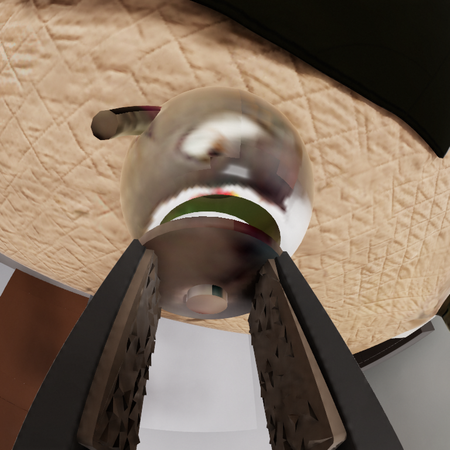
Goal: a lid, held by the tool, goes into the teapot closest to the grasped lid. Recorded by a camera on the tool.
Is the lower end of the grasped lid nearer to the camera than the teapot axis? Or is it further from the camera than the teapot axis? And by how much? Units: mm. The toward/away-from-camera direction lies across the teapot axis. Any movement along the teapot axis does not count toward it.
1.9 mm further

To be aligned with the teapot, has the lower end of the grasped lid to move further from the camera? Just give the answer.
No

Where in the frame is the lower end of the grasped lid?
(208, 256)

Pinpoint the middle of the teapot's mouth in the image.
(218, 248)

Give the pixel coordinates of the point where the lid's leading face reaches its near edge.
(207, 211)

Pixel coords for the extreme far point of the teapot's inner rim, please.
(217, 285)

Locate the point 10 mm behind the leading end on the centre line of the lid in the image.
(207, 282)

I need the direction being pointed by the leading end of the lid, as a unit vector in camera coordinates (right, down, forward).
[-0.02, -0.65, 0.76]

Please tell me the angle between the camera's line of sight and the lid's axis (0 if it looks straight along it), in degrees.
49

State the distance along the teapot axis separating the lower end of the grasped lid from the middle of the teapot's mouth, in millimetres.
1.6

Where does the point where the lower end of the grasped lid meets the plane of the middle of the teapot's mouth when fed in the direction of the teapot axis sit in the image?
(208, 252)
